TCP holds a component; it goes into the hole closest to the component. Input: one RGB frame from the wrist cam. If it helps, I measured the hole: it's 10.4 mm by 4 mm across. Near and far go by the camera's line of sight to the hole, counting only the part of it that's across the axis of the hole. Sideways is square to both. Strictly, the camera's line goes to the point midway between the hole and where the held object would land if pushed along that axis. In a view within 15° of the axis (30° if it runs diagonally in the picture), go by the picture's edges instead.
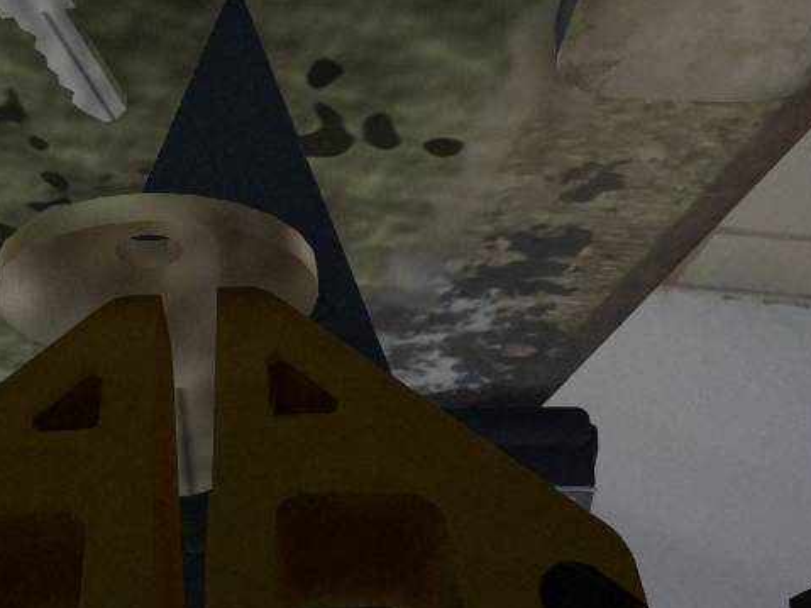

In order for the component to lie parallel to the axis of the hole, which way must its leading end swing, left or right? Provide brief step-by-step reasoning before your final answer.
Leading end at [186, 486]
50 mm back along its center line: [155, 281]
If it were straight, that would be at [81, 289]
The difference has a component of 68.9 px right
At about 12.99 px/mm, that's 68.9 / 12.99 = 5.3 mm
Its tail end leans asin(5.3 / 50) = 6° that way, so its leading end points left
Answer: right
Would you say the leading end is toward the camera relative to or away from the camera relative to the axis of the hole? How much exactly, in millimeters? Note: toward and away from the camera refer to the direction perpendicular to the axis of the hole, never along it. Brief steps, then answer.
Leading end at [186, 486], hole at [216, 537]
Gap along the axis ≈ 18.3 mm
Pushed straight in, it lands at [210, 531]
Its miss has a component of 7.5 px away from the camera
Scale that way ≈ 7.87 px/mm
Offset = 7.5 / 7.87 = 1.0 mm
Answer: 1.0 mm away
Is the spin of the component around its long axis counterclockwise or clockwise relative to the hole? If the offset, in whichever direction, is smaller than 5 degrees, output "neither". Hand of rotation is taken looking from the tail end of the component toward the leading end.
neither
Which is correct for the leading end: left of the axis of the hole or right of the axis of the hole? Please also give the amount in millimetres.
0.3 mm left
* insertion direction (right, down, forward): [0.16, 0.41, 0.90]
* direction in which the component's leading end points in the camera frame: [0.05, 0.43, 0.90]
